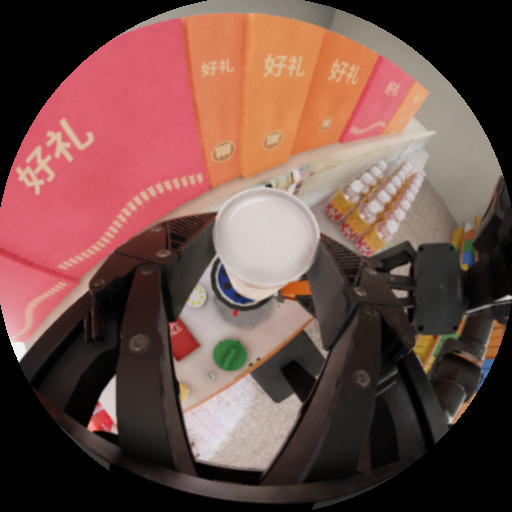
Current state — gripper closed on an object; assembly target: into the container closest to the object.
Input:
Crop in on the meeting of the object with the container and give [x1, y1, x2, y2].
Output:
[170, 220, 300, 350]
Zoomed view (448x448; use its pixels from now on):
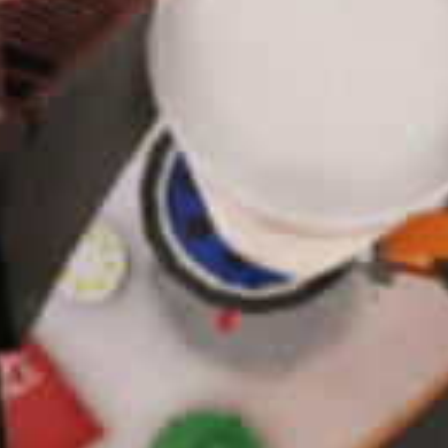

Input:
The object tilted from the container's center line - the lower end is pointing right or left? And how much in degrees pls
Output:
Right, 0.4°

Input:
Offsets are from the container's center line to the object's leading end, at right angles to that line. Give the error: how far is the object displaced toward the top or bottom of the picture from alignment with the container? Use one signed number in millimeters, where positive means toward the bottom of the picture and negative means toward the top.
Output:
-3.9 mm
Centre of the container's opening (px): [256, 195]
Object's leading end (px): [296, 180]
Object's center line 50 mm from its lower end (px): [309, 135]
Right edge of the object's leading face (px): [389, 181]
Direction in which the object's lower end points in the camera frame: [-0.06, 0.31, 0.95]
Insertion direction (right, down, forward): [-0.07, 0.30, 0.95]

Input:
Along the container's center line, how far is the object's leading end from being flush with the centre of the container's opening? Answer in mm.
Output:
Unclear from nearly end-on: about 0 to 16 mm. A look from the side would help.
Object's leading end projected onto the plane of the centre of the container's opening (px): [295, 184]
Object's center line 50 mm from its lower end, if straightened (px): [311, 137]
